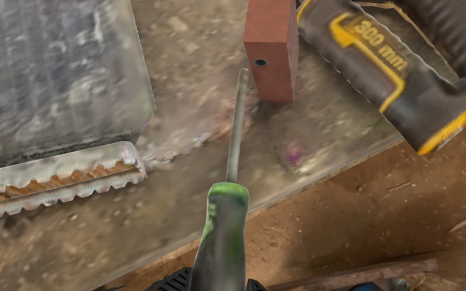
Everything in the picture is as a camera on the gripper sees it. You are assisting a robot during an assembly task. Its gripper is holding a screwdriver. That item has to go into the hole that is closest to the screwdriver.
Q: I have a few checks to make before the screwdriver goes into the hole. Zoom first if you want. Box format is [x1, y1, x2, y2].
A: [190, 20, 290, 120]
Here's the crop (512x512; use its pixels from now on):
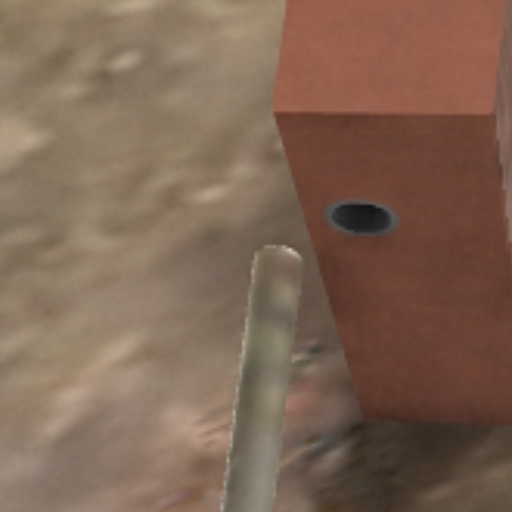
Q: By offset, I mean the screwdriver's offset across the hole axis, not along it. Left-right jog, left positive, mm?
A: -8.6 mm
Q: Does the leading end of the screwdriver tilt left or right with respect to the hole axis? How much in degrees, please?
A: right, 1 deg
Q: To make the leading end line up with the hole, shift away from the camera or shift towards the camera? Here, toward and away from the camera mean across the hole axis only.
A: towards
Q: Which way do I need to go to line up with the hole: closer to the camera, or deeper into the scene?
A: Closer to the camera.
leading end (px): (279, 254)
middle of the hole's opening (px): (361, 218)
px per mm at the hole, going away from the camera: 4.5
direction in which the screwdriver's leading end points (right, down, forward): [0.14, -0.94, 0.32]
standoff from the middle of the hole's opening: 2.6 mm
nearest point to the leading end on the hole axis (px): (359, 238)
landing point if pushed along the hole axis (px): (282, 234)
